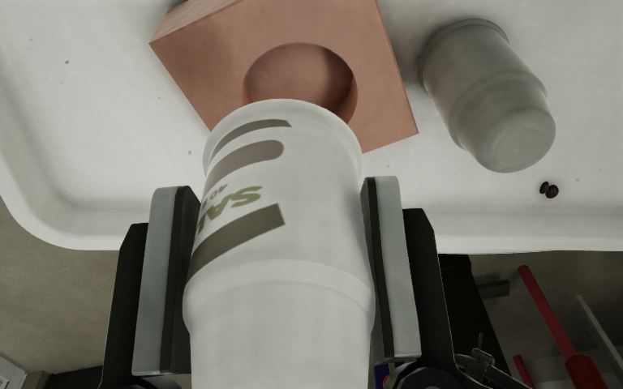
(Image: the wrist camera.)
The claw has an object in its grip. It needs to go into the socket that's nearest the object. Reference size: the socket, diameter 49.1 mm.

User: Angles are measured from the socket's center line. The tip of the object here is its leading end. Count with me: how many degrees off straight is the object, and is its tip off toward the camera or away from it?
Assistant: 2 degrees, toward the camera.

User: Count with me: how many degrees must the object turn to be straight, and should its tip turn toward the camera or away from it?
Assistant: 2 degrees, away from the camera.

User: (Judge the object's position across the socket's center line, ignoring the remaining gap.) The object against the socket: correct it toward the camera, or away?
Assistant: away

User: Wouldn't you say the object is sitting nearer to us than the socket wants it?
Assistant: Yes

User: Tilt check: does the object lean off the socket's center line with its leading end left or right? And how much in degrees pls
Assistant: 0°

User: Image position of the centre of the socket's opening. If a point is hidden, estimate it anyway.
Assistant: [299, 99]

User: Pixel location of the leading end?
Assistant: [283, 163]

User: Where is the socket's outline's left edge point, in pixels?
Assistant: [241, 99]

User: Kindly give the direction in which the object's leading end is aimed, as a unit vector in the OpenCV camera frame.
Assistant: [-0.04, -0.69, 0.72]

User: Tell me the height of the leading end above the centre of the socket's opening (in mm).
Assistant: 65.7 mm

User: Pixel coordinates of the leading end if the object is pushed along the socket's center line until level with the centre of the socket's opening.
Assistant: [284, 62]

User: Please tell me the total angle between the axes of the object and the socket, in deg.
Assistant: 2°
